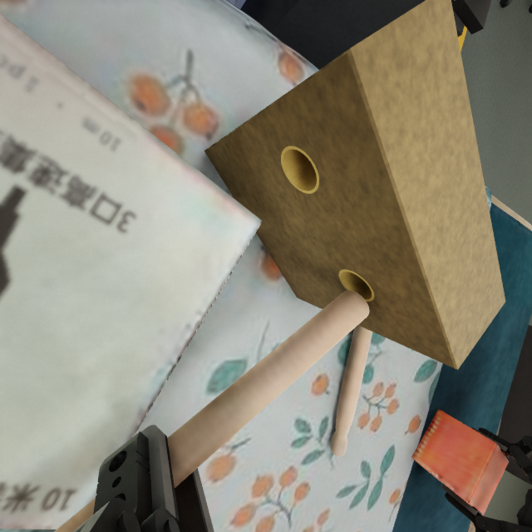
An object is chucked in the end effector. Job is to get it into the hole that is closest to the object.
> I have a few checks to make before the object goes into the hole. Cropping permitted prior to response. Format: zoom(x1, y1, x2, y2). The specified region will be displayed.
zoom(270, 240, 430, 400)
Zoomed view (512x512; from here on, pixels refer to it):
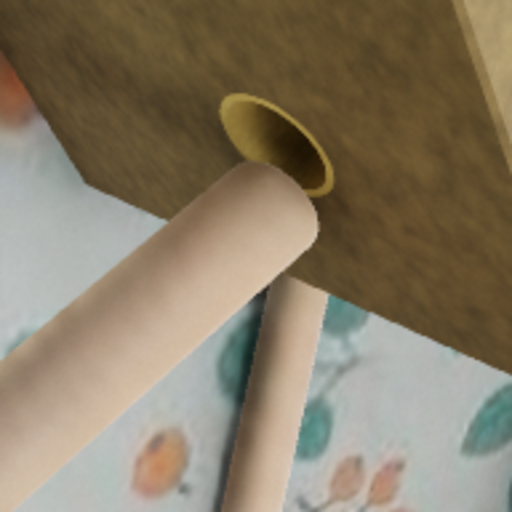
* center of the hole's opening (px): (274, 145)
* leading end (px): (290, 190)
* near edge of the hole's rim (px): (293, 123)
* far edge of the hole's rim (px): (257, 165)
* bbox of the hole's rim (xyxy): [226, 100, 326, 190]
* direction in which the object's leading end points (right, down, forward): [0.78, -0.56, 0.27]
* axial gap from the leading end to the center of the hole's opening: 2 mm
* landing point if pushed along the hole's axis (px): (298, 181)
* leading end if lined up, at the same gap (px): (266, 154)
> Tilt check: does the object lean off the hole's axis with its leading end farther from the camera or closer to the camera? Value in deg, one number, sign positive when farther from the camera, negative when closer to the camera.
+0.7
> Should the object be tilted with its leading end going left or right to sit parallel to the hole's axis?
left
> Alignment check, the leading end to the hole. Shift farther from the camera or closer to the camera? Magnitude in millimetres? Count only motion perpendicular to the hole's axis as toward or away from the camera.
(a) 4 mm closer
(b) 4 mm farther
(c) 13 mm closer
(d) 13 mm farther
a
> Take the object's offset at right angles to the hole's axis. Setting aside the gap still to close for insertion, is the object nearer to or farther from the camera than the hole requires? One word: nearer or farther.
farther
